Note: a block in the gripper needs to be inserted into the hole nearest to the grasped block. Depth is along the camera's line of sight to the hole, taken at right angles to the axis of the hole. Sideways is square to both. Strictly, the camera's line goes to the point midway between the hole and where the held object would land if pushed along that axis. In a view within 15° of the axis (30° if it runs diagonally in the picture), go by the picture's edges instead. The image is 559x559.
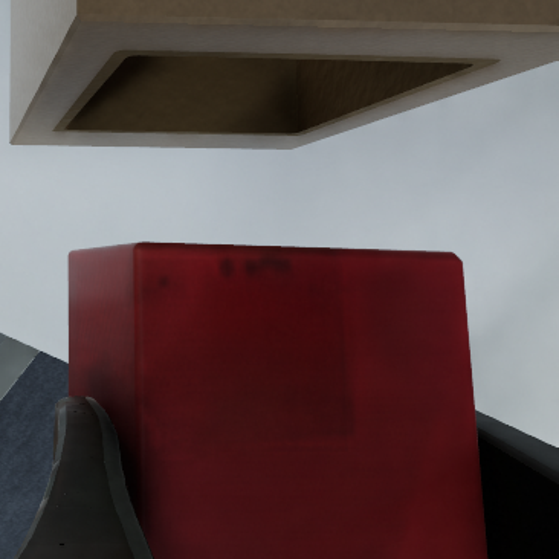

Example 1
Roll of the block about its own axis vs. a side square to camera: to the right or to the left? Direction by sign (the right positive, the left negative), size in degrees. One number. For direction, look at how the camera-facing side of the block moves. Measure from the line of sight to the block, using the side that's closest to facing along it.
24

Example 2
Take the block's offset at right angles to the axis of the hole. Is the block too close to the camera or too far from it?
Too close
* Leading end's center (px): (232, 247)
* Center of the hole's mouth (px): (230, 103)
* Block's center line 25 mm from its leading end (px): (235, 390)
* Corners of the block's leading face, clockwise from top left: (66, 250), (135, 241), (478, 243), (293, 251)
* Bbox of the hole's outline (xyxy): [63, 55, 483, 133]
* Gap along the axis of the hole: 26.9 mm
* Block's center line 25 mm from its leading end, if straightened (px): (234, 390)
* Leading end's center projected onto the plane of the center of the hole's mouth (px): (229, 97)
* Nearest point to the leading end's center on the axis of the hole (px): (232, 248)
